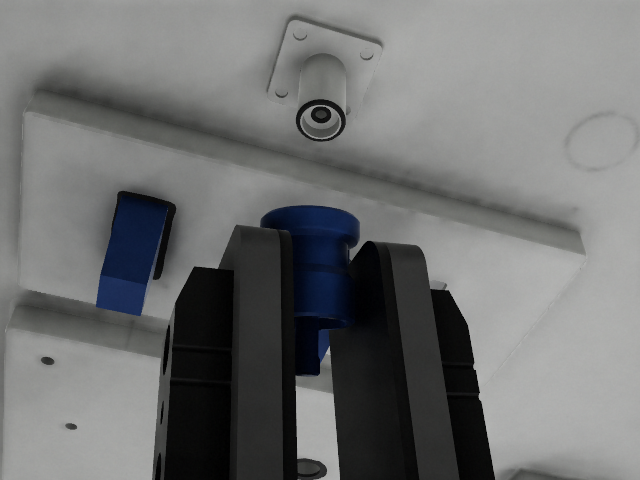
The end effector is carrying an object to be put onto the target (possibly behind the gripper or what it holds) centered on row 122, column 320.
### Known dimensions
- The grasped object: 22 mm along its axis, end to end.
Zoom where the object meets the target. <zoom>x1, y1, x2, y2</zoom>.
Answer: <zoom>150, 80, 530, 460</zoom>
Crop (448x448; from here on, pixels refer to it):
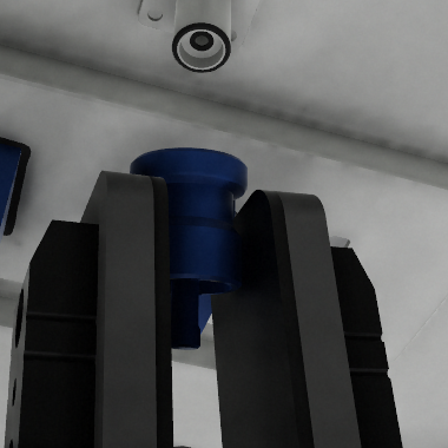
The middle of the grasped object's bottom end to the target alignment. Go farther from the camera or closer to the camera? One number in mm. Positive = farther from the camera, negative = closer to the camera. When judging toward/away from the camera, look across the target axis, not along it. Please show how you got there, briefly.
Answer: Leading end at (188, 165), target at (201, 50)
Gap along the axis ≈ 24.2 mm
Pushed straight on, it lands at (195, 51)
Its miss has a component of 1.3 px farther from the camera
Scale that way ≈ 5.87 px/mm
Offset = 1.3 / 5.87 = 0.2 mm
Answer: -0.2
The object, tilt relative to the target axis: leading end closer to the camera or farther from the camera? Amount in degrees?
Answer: 31° closer
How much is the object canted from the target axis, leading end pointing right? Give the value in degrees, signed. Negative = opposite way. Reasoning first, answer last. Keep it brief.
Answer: Leading end at (188, 165)
20 mm back along its center line: (184, 330)
If it were straight, that would be at (181, 292)
The difference has a component of 4.3 px right
At about 9.06 px/mm, that's 4.3 / 9.06 = 0.5 mm
Its back end leans asin(0.5 / 20) = 1° that way, so its leading end points left
Answer: -1
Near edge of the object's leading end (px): (190, 146)
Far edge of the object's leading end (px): (187, 181)
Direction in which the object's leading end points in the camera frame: [0.02, -0.96, 0.27]
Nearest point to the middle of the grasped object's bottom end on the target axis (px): (195, 164)
